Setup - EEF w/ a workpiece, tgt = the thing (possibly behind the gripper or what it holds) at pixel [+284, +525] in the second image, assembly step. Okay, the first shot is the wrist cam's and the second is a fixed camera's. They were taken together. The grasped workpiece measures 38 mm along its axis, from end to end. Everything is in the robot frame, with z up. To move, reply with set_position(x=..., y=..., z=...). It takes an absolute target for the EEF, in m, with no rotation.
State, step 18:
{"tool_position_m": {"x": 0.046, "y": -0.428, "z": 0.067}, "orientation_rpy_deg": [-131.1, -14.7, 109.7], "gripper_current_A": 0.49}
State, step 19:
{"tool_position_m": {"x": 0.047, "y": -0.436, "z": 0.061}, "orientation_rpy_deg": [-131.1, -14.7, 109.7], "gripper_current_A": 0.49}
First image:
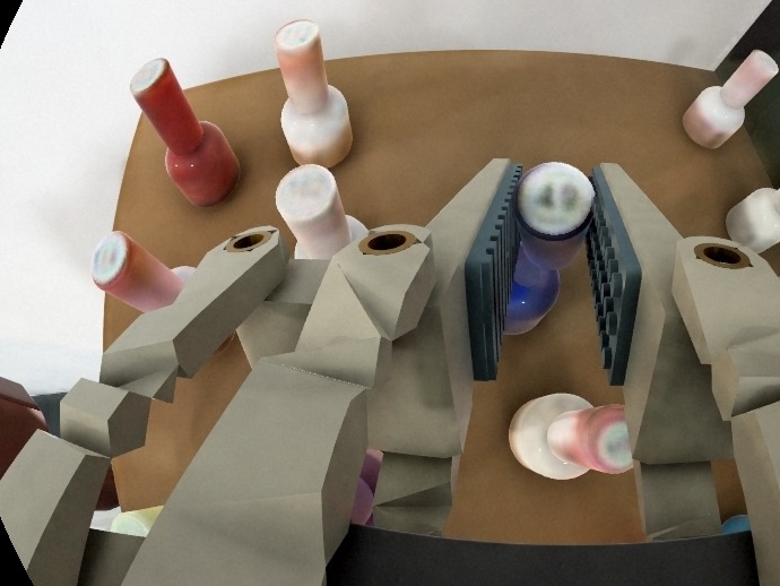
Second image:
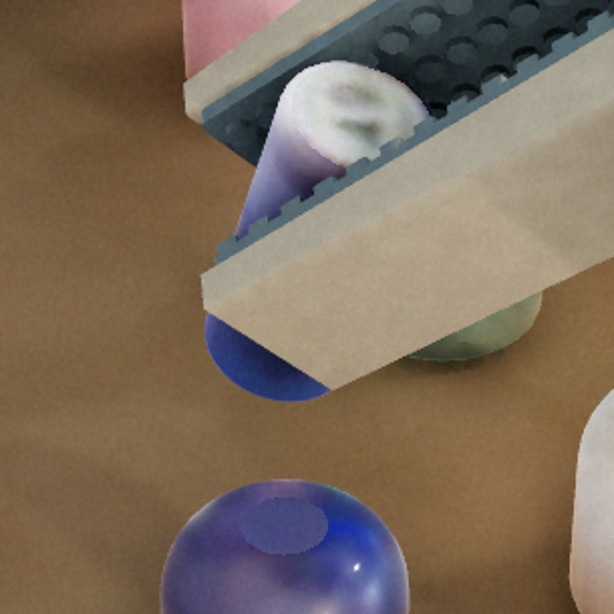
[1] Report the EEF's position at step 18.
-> {"x": 0.046, "y": -0.428, "z": 0.067}

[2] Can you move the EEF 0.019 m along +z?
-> set_position(x=0.047, y=-0.436, z=0.080)

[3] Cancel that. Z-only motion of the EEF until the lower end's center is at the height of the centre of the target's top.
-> set_position(x=0.047, y=-0.436, z=0.036)
